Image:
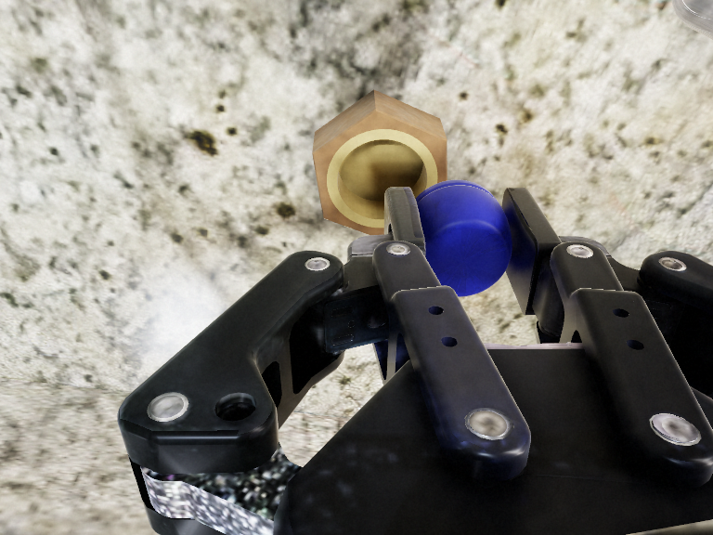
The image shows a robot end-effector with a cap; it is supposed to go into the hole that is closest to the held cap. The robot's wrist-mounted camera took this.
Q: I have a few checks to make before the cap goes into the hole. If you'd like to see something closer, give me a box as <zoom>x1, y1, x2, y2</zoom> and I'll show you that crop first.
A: <zoom>250, 60, 570, 380</zoom>
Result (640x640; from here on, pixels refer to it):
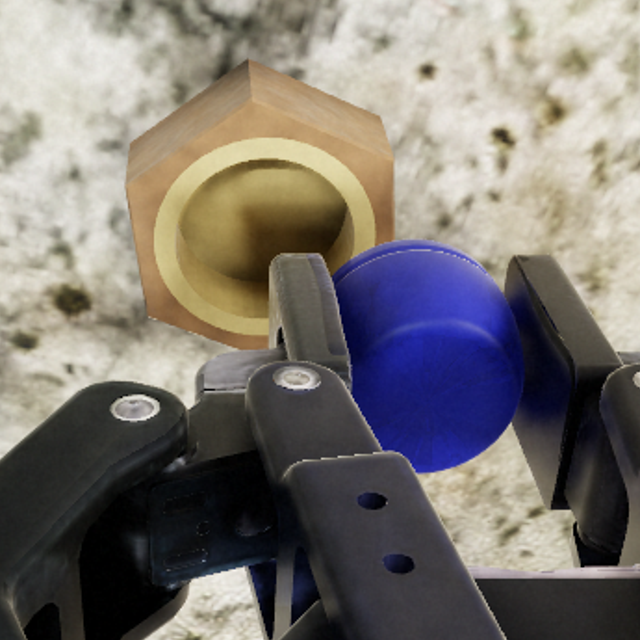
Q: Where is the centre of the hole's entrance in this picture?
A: [264, 242]
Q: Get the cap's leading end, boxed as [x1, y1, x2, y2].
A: [309, 235, 498, 402]
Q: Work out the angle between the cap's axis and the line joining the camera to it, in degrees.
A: 30
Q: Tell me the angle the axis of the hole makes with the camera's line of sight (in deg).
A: 29
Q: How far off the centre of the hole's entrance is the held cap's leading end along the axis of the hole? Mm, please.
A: 31 mm
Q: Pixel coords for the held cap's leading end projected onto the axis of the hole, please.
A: [273, 337]
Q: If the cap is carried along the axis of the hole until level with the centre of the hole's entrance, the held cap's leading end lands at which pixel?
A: [378, 229]
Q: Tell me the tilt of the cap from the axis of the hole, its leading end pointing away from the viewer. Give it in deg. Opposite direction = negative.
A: 5
